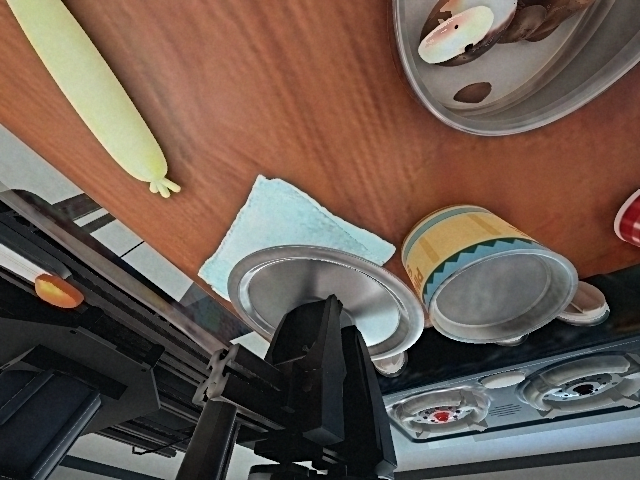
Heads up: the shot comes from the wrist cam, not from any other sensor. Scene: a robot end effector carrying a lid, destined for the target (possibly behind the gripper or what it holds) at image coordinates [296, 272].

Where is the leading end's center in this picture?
(320, 312)

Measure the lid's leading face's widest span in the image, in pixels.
164

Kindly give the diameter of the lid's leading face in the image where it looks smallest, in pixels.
90

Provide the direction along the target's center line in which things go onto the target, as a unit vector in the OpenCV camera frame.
[0.01, -0.54, 0.84]

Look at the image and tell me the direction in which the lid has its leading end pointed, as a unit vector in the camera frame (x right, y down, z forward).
[0.20, -0.63, 0.75]

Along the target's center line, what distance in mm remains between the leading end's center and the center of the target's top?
45 mm

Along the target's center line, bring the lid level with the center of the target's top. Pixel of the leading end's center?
(320, 260)

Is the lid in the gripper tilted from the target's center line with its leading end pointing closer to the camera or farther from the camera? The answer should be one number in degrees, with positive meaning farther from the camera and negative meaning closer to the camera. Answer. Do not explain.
-9

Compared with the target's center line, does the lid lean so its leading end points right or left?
Right

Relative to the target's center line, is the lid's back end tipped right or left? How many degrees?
10 deg left

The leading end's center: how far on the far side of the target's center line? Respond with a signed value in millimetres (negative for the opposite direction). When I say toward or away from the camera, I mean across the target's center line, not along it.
-13

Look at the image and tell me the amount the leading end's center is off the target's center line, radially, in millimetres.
21
